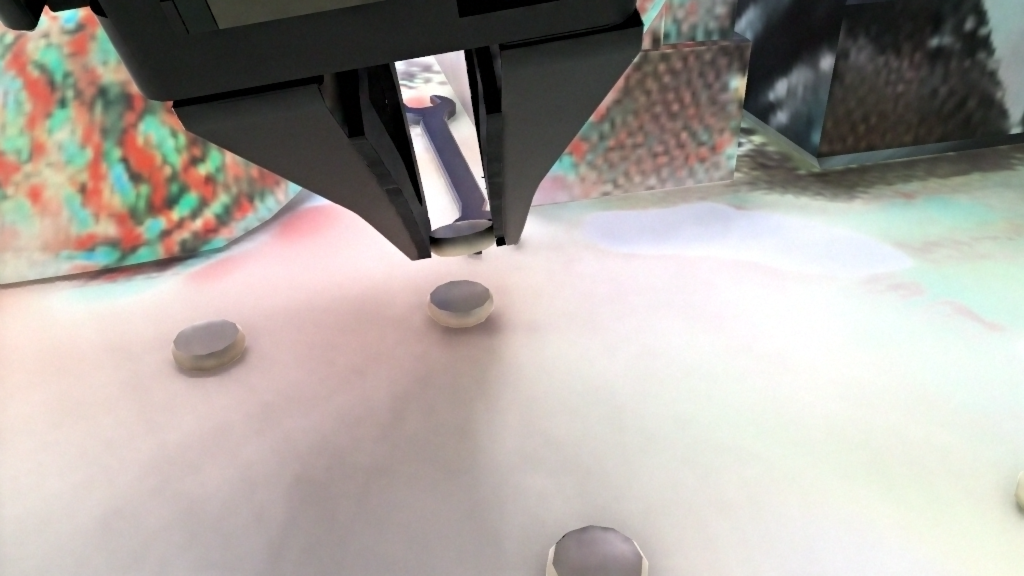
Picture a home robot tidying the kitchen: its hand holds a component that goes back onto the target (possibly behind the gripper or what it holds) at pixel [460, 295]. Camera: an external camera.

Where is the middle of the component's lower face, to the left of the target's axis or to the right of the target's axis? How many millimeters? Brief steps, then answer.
Lower end at (464,247), target at (460,295)
Gap along the axis ≈ 14.2 mm
Pushed straight on, it lands at (467,299)
Its miss has a component of 7.2 px to the right
Scale that way ≈ 4.17 px/mm
Offset = 7.2 / 4.17 = 1.7 mm
Final answer: 1.7 mm right
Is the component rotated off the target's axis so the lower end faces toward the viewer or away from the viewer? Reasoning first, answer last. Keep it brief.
Lower end at (464,247)
10 mm back along its center line: (456,205)
If it were straight, that would be at (461,208)
The difference has a component of 4.8 px away from the viewer
At about 1.95 px/mm, that's 4.8 / 1.95 = 2.5 mm
Its top leans asin(2.5 / 10) = 14° that way, so its lower end points toward the viewer
Final answer: toward
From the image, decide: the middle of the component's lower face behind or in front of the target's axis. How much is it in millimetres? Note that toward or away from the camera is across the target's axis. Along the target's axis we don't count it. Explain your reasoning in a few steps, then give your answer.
Lower end at (464,247), target at (460,295)
Gap along the axis ≈ 14.2 mm
Pushed straight on, it lands at (467,299)
Its miss has a component of 3.9 px toward the viewer
Scale that way ≈ 2.22 px/mm
Offset = 3.9 / 2.22 = 1.8 mm
Final answer: 1.8 mm in front
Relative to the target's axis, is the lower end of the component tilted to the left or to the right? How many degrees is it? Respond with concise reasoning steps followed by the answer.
Lower end at (464,247)
10 mm back along its center line: (456,205)
If it were straight, that would be at (461,208)
The difference has a component of 5.4 px to the left
At about 4.46 px/mm, that's 5.4 / 4.46 = 1.2 mm
Its top leans asin(1.2 / 10) = 7° that way, so its lower end points to the right
Final answer: 7° right
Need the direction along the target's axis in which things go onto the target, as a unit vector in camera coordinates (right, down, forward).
[0.02, 0.85, 0.53]
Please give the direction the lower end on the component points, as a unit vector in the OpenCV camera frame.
[0.16, 0.94, 0.30]
